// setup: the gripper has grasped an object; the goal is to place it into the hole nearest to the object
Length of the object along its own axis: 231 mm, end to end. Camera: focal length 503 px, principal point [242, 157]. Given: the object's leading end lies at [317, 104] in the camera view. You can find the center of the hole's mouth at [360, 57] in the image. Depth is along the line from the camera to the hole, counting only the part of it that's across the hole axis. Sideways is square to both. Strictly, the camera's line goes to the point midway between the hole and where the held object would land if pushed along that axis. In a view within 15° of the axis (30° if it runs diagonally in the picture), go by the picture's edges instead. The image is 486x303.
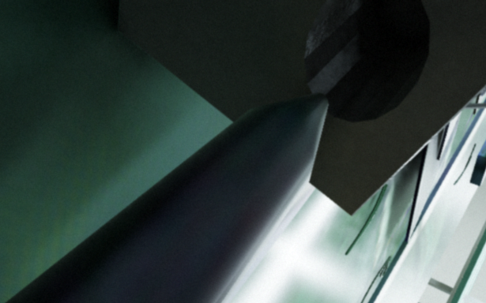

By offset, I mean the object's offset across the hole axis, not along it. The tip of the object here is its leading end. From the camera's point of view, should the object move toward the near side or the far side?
Toward the near side.

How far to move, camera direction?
14 mm toward the camera.

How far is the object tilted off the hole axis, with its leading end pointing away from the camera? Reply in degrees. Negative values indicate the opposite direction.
-1
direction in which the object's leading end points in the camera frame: [0.59, -0.61, 0.53]
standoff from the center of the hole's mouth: 5 mm
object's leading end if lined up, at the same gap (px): [348, 69]
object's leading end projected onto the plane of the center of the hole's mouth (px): [329, 92]
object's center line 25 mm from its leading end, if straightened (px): [255, 170]
